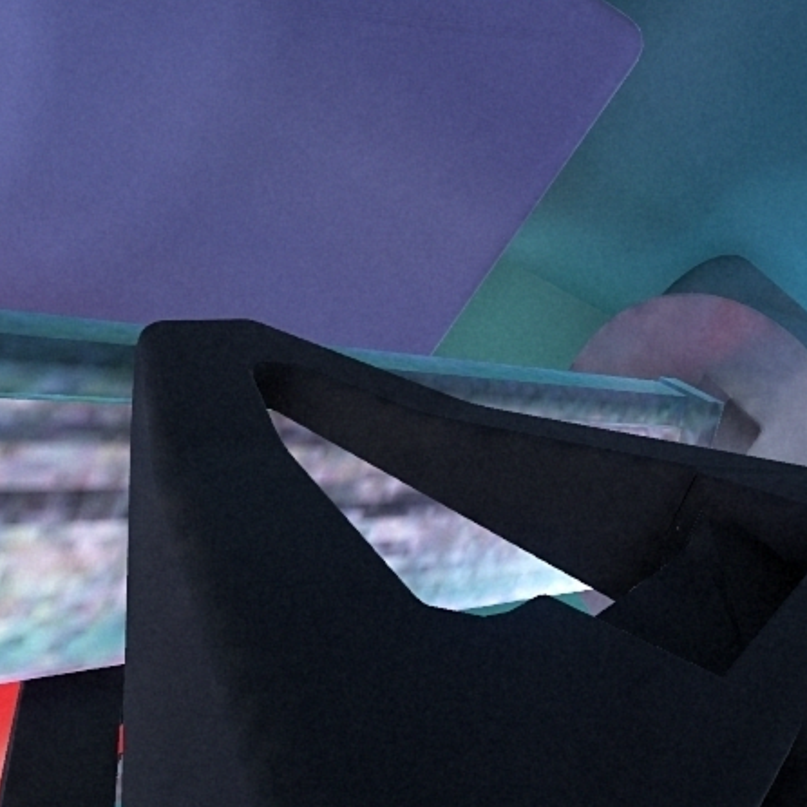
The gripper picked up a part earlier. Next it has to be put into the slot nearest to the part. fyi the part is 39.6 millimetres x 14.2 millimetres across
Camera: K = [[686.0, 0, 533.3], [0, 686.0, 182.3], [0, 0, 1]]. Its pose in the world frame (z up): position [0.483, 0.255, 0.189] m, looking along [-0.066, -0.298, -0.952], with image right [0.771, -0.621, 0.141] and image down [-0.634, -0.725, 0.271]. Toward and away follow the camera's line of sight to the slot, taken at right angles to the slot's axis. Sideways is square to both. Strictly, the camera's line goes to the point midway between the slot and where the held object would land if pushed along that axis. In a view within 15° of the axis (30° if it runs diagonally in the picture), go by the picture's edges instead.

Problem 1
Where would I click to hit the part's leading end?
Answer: (674,480)

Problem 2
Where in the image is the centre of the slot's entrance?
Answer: (680,476)

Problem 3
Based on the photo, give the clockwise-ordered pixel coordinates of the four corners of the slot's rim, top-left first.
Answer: (705,373), (764,428), (654,582), (606,518)

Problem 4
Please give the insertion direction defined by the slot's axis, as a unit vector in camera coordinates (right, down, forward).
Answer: [0.68, 0.25, 0.69]

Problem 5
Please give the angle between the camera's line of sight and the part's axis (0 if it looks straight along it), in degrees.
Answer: 38.4°

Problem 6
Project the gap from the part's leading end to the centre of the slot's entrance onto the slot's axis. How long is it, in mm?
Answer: 2.7 mm

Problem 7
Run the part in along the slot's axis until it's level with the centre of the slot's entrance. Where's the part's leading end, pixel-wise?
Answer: (681,479)

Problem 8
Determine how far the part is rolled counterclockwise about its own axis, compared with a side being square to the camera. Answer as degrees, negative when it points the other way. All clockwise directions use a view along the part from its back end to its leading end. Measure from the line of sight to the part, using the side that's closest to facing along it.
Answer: -27.9

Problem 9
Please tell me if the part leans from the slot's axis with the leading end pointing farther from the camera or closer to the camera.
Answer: closer

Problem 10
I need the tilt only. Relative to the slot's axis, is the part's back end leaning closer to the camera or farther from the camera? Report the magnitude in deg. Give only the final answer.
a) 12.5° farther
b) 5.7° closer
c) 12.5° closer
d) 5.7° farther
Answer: d

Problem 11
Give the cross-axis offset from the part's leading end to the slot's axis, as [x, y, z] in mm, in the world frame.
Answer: [0.2, 0.4, -0.6]

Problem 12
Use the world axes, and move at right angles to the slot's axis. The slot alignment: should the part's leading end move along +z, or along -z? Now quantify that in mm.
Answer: -z, 0.6 mm

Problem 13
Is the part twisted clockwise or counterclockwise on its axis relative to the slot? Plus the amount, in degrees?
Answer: counterclockwise, 18.4°

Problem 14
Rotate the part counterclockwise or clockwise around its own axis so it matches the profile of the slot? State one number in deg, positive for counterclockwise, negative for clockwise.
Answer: -18.4

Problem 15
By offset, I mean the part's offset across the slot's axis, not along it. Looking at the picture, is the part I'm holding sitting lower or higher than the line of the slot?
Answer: lower

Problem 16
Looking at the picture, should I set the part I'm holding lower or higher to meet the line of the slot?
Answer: higher

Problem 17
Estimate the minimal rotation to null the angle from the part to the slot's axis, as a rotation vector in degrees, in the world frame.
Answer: [5, 3, -2]

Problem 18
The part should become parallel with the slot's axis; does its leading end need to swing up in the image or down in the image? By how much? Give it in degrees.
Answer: up, 2.1°

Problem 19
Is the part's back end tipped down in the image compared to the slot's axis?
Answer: no
